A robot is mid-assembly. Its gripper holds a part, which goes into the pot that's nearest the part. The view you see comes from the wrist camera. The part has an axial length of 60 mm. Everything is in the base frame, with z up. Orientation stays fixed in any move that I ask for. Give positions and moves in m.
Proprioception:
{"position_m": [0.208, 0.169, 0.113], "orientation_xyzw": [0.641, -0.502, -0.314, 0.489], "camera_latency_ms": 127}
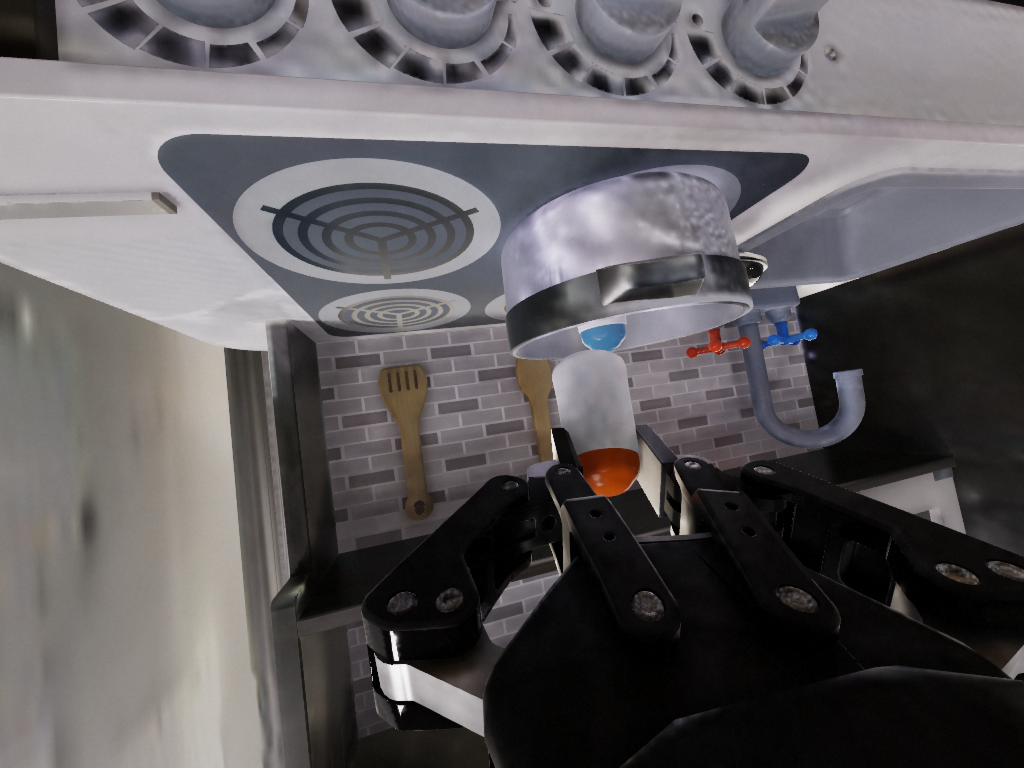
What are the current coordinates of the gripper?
[0.208, 0.169, 0.113]
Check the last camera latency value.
127 ms
